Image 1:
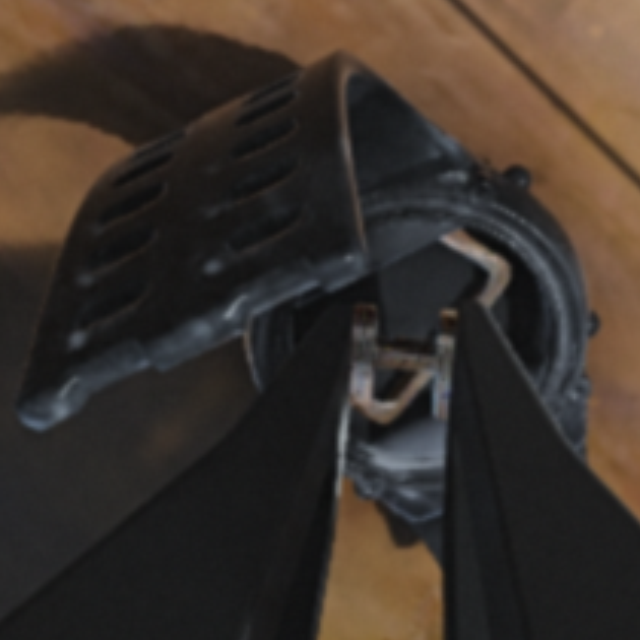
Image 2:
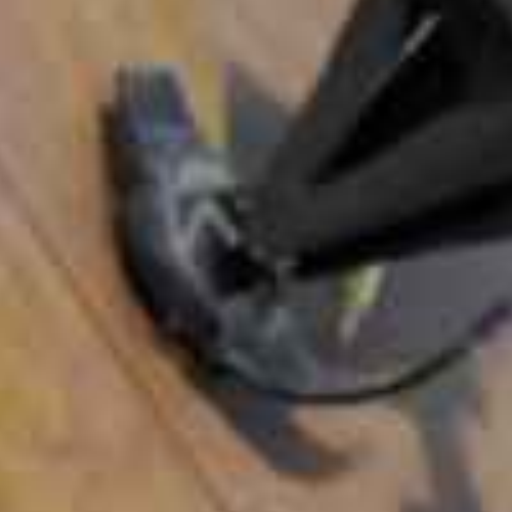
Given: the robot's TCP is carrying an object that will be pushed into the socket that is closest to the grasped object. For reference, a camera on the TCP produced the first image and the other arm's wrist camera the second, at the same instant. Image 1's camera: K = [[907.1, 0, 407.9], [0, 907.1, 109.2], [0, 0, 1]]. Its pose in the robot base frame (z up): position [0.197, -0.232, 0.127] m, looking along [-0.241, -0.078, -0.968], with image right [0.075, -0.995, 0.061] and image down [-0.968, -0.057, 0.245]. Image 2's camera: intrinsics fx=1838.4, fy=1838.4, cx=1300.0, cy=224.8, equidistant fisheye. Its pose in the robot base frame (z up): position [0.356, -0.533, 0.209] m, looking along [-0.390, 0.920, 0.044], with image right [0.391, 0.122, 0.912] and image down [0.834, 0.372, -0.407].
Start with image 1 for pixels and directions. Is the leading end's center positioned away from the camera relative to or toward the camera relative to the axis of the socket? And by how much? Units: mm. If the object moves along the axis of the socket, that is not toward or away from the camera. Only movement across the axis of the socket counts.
toward, 4 mm
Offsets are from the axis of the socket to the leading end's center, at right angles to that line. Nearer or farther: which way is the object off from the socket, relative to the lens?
Nearer
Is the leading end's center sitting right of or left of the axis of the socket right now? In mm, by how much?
left, 2 mm
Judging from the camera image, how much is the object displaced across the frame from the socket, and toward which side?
2 mm toward the left
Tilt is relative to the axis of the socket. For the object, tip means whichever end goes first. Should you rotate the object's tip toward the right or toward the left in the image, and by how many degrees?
Toward the left, 7°
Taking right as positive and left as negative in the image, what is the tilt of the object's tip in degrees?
7°
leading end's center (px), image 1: (405, 353)
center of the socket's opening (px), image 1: (422, 347)
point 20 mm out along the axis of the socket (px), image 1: (435, 435)
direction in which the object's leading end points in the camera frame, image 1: [0.05, -0.32, 0.95]
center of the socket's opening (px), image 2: (225, 239)
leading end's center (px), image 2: (261, 242)
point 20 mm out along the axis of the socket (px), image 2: (297, 200)
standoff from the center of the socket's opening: 7 mm
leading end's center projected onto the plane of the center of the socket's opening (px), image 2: (235, 256)
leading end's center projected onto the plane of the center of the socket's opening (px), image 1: (402, 325)
